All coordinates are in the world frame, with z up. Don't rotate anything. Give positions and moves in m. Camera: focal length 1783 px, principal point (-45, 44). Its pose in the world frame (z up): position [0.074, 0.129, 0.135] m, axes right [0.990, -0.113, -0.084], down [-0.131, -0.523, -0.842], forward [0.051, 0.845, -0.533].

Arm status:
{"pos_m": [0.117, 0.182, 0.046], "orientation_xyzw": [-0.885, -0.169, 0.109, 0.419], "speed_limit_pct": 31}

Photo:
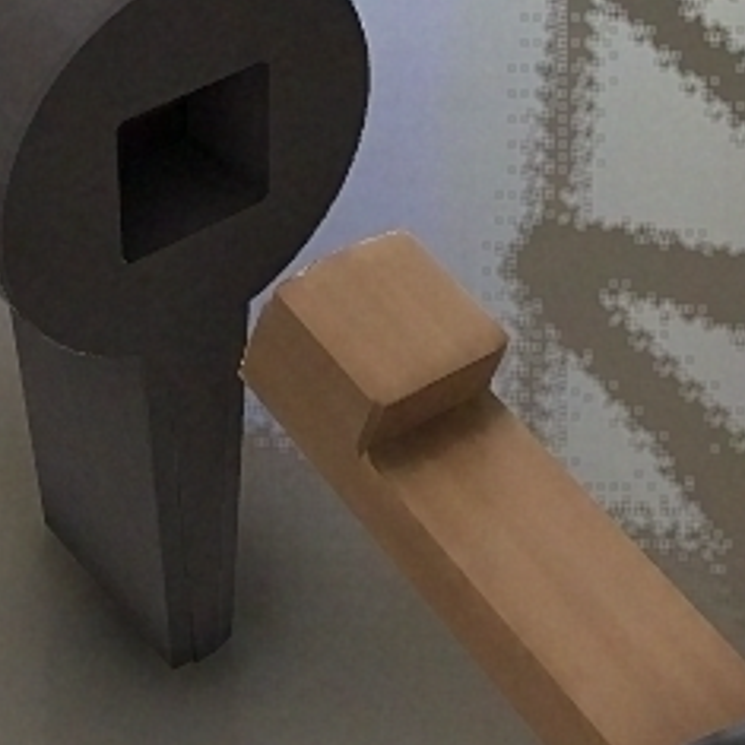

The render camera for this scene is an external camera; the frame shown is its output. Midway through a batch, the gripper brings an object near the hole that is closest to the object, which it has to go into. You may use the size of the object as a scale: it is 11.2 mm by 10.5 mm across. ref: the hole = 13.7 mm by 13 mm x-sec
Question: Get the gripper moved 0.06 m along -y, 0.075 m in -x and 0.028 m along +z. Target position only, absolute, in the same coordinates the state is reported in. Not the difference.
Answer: [0.042, 0.122, 0.074]
